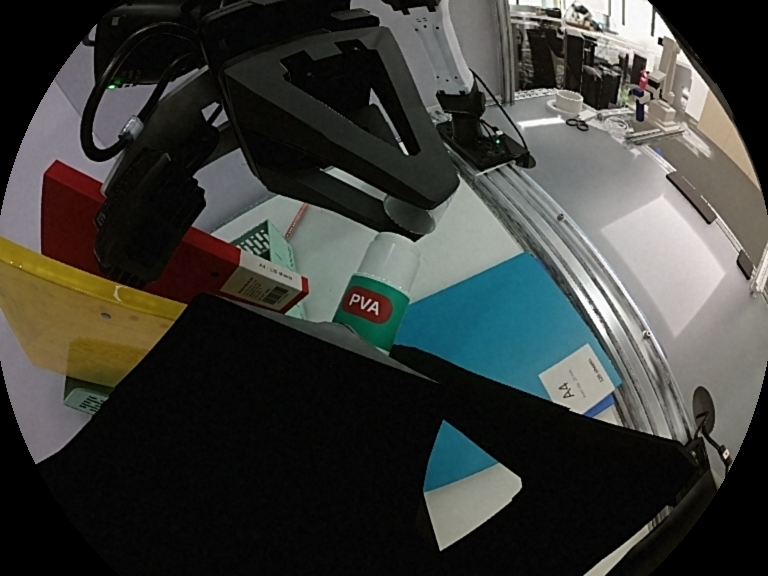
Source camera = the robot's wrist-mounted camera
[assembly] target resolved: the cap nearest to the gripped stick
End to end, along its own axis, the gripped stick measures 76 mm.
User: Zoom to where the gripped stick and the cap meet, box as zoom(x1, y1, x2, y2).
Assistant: zoom(310, 150, 520, 360)
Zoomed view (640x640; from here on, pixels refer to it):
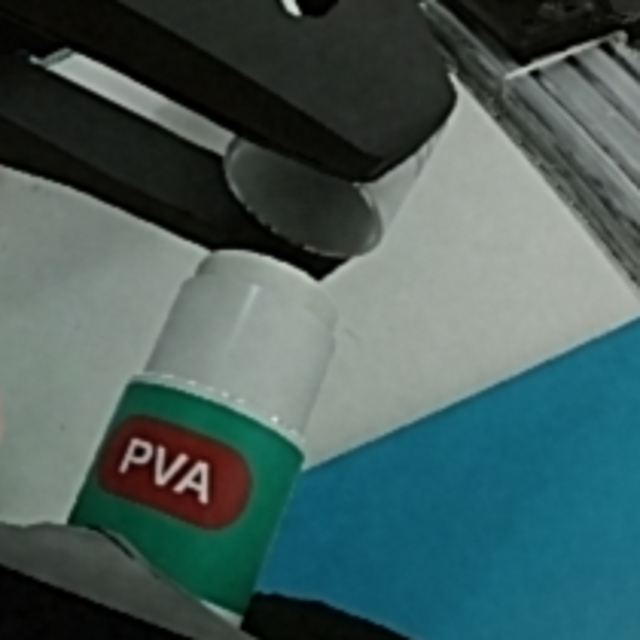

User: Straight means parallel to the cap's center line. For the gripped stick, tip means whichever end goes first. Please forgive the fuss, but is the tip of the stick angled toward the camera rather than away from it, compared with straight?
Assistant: Yes

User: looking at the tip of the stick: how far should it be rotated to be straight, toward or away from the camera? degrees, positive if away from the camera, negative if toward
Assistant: +3°

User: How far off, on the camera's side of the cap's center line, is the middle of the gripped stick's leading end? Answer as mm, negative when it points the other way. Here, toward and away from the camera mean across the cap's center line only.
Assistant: -1.9

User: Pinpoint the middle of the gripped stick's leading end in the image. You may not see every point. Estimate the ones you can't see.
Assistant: (270, 286)

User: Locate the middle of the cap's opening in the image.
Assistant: (301, 199)

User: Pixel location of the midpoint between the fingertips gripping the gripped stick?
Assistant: (135, 621)

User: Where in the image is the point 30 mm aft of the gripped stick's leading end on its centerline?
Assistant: (161, 553)

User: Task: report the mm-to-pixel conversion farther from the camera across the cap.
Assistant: 4.8

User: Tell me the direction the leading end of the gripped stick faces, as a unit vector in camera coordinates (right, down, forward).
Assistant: [0.37, -0.90, 0.22]

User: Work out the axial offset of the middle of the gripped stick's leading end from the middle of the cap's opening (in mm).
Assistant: 10.0 mm

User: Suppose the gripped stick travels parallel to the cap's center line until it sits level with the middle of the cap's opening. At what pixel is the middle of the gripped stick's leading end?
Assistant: (313, 218)

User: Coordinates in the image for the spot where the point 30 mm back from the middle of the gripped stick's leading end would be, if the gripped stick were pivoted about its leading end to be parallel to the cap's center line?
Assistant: (119, 530)
